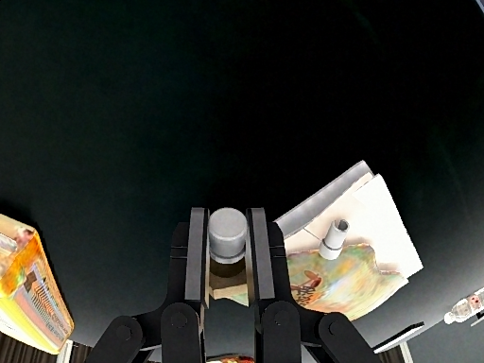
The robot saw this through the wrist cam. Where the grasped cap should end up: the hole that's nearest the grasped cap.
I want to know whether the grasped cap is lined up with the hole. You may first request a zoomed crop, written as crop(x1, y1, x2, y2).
crop(180, 190, 280, 290)
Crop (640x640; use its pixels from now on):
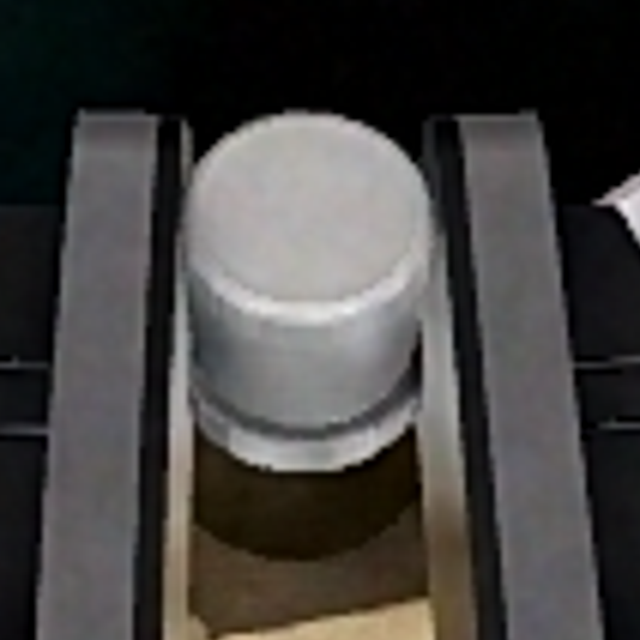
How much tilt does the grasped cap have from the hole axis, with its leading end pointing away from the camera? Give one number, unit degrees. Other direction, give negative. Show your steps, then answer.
If it were straight, the grasped cap would be seen about 22° from end-on
It's seen about 27° from end-on
Its rear end leans 27 - 22 = 5° away from the camera, so its leading end points towards the camera
Answer: -5
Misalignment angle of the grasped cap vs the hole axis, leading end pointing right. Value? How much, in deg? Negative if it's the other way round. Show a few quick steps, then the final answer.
Leading end at (301, 354)
10 mm back along its center line: (304, 283)
If it were straight, that would be at (305, 296)
The difference has a component of 2.2 px left
At about 15.64 px/mm, that's 2.2 / 15.64 = 0.1 mm
Its rear end leans asin(0.1 / 10) = 1° that way, so its leading end points right
Answer: +1
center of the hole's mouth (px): (293, 425)
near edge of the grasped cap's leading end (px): (293, 475)
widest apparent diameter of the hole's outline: 286 px
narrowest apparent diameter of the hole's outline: 264 px
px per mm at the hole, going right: 13.0
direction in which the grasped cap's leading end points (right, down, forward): [-0.07, 0.67, 0.74]
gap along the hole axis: 14.2 mm
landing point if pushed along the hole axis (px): (297, 420)
